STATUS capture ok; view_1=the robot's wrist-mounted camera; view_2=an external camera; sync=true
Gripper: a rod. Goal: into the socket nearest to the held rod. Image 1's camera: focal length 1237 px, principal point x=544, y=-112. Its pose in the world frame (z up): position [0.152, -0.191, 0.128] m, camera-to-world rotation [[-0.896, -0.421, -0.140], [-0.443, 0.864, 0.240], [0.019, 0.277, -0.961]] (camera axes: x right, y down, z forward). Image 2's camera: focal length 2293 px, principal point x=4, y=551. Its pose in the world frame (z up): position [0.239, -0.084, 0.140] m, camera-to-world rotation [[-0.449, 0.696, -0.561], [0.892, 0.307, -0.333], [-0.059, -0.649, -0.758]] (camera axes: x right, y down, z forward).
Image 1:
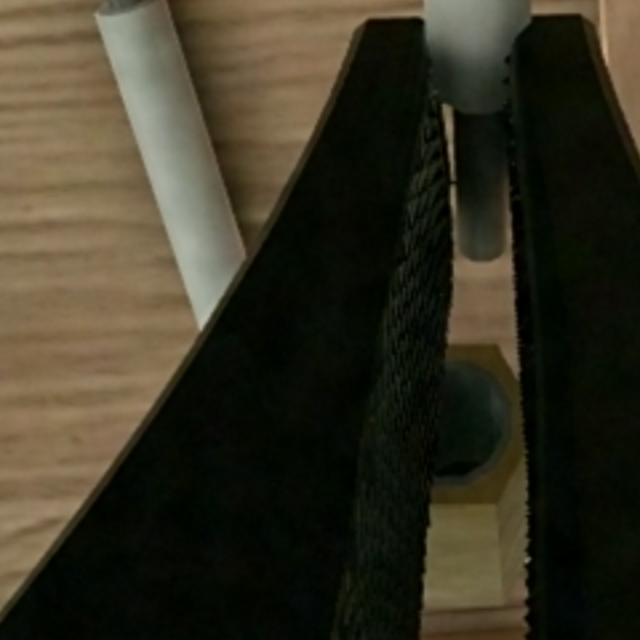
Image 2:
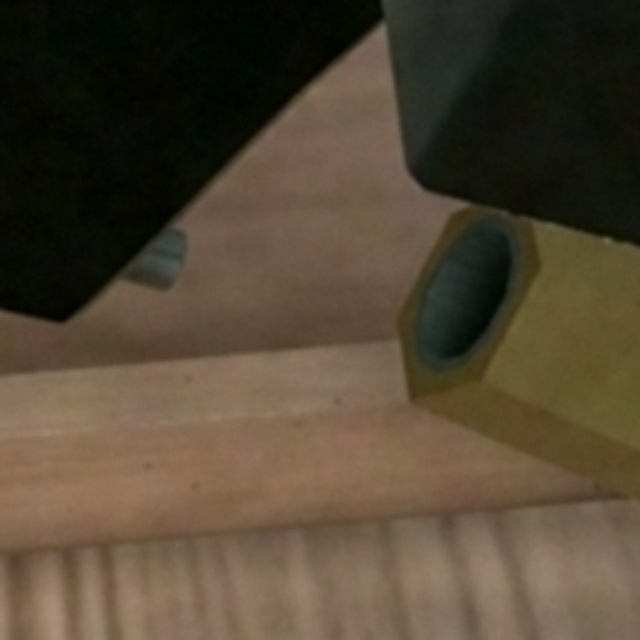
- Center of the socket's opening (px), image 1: x=451, y=421
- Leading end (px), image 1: x=482, y=242
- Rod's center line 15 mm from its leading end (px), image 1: x=480, y=134
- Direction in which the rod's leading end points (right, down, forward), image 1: [-0.02, 0.78, 0.63]
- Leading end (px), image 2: x=176, y=261
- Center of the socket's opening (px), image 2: x=465, y=294
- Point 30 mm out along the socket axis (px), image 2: x=100, y=129
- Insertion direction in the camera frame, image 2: [0.87, 0.32, 0.37]
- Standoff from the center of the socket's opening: 17.7 mm
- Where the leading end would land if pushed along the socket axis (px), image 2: x=377, y=348
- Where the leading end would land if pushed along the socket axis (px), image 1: x=487, y=320
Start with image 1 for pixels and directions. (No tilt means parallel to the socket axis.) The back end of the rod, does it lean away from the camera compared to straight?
Yes
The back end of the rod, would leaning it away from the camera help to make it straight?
No
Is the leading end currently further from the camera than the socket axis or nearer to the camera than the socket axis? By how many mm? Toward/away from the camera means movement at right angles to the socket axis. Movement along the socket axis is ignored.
9.4 mm further
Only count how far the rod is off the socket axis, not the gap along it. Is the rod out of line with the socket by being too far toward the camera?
No
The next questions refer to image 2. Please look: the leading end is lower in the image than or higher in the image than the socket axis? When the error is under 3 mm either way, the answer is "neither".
Lower
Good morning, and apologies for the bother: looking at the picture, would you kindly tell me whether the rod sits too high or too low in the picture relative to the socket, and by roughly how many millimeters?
Too low, by 6.1 mm
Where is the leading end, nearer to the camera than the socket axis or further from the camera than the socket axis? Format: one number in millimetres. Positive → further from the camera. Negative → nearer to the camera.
+8.5
